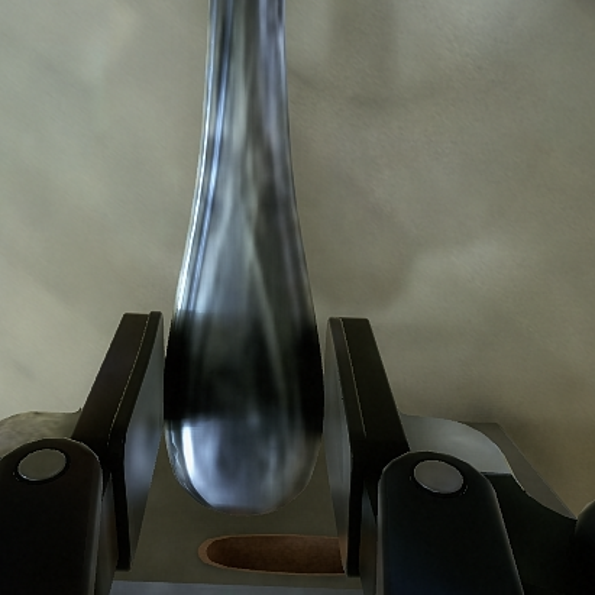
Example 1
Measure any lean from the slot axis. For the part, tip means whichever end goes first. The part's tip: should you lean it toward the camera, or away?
away
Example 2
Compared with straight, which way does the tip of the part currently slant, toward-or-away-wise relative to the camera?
Toward the camera
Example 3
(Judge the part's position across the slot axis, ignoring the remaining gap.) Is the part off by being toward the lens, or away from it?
Away from the lens, 1.3 mm.
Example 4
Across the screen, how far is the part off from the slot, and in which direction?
9.9 mm to the left
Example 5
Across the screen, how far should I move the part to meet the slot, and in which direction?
9.9 mm to the right
